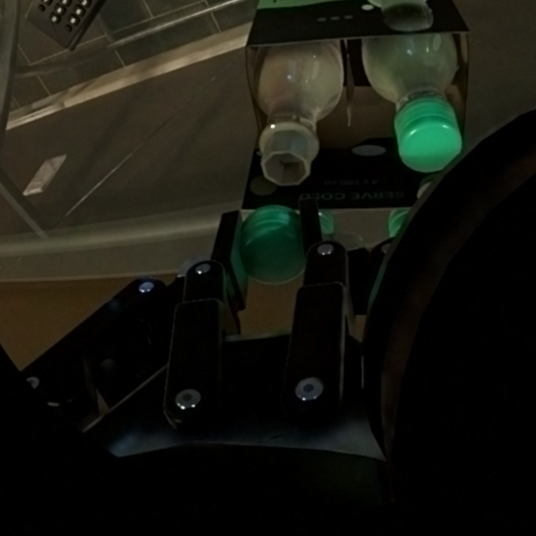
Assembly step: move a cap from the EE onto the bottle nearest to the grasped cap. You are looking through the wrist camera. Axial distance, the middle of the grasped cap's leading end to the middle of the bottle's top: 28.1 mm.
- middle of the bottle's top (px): x=285, y=168
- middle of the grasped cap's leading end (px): x=274, y=232
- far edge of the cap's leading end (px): x=270, y=259
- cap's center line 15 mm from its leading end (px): x=273, y=256
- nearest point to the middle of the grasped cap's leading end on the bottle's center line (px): x=277, y=219
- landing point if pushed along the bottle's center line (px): x=282, y=182
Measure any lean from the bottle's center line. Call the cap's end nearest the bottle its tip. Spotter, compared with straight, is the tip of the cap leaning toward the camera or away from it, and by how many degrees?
Away from the camera, 16.7°
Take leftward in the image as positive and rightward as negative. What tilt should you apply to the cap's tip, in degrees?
-4.6°
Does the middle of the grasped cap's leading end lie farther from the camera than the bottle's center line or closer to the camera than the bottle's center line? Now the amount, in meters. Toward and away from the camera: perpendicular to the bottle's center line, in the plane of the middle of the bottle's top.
farther, 0.0083 m
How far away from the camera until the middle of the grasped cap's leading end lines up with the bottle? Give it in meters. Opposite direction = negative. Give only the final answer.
-0.0083
